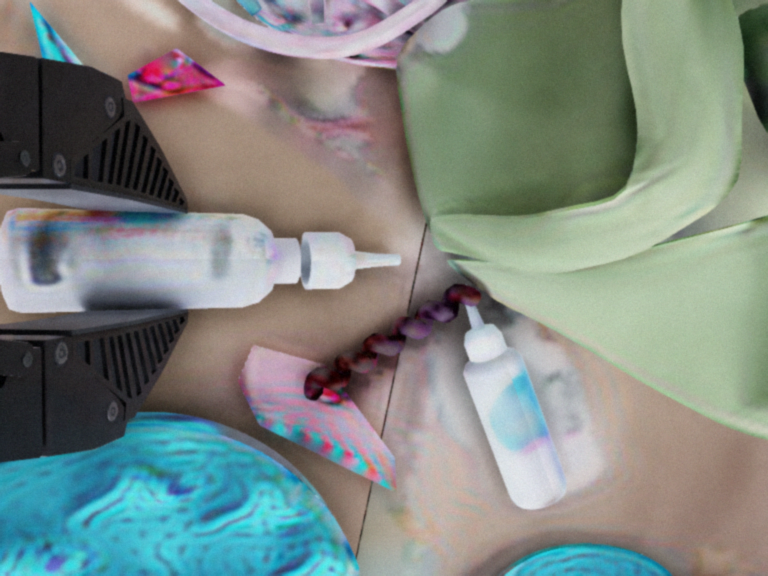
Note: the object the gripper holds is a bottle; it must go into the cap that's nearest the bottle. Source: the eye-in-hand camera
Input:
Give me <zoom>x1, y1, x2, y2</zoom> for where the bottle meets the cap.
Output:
<zoom>130, 150, 380, 400</zoom>
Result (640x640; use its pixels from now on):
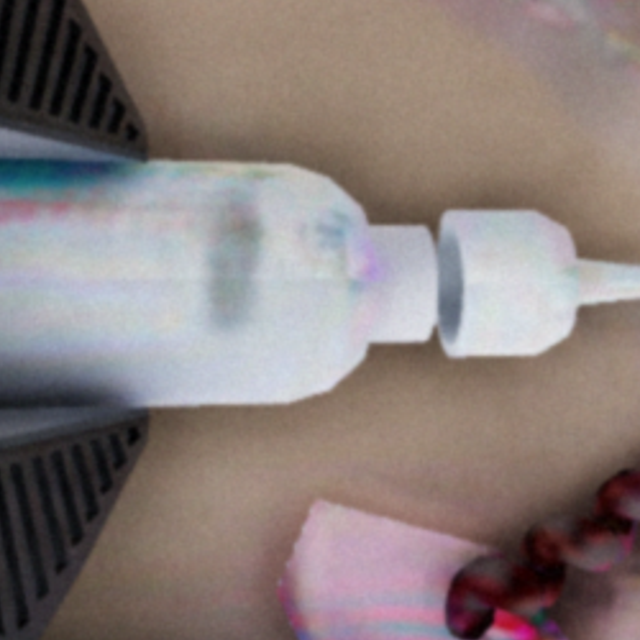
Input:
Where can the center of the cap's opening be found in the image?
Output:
(449, 283)
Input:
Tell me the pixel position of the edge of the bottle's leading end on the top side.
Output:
(422, 225)
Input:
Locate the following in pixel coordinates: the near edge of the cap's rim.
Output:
(463, 283)
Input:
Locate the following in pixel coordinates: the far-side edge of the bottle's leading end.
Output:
(409, 283)
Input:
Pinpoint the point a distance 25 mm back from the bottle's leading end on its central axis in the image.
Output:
(232, 283)
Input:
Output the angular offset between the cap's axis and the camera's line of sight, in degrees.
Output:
77.2
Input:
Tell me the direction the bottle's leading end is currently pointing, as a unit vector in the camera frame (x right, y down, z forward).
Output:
[0.93, -0.02, 0.37]
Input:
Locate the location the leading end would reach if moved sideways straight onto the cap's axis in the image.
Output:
(420, 284)
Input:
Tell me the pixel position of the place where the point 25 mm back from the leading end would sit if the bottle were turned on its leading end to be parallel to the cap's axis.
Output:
(232, 285)
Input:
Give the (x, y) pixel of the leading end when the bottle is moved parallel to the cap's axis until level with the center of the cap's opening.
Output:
(451, 283)
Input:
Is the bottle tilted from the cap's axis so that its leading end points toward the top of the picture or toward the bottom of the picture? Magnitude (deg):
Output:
0.7 degrees down
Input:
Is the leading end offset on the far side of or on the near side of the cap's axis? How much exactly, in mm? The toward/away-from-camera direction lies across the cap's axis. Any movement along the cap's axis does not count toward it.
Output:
2 mm to the near side
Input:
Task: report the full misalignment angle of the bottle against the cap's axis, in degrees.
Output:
2.2
